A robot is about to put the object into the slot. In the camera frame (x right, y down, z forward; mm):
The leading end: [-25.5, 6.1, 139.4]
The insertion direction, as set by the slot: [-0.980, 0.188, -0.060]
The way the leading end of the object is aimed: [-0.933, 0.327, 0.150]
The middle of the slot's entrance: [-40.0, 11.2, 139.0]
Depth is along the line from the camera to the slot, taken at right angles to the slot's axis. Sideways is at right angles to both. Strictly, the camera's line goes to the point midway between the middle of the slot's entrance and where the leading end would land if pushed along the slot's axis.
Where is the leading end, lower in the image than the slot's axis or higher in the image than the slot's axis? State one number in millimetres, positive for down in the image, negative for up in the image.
-2
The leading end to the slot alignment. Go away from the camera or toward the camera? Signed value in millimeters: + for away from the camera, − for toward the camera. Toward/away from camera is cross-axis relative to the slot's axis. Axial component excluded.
+1
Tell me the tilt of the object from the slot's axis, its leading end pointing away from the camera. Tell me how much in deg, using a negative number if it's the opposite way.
+12
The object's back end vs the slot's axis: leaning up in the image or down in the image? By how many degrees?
8° up
